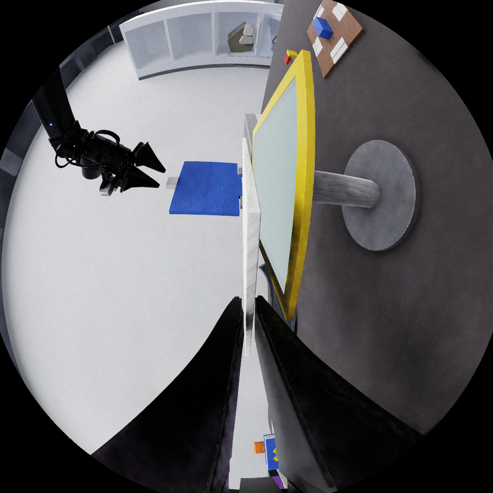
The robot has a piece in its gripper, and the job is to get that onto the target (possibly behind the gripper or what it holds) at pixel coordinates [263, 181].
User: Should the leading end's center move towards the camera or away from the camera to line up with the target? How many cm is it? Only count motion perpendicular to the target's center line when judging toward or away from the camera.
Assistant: Hard to tell from this view: somewhere between 1.20 cm towards and 0.10 cm away. A closer look or another angle would help.
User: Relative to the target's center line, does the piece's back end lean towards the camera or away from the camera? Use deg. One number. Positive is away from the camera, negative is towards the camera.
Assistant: 3
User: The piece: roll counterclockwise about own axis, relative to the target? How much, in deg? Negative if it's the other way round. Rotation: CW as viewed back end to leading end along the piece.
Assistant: -18
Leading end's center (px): [247, 228]
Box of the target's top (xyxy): [251, 47, 301, 321]
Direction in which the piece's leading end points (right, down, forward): [1.00, -0.01, 0.02]
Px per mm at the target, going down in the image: 1.4
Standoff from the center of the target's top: 1.09 cm
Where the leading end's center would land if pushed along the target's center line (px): [263, 227]
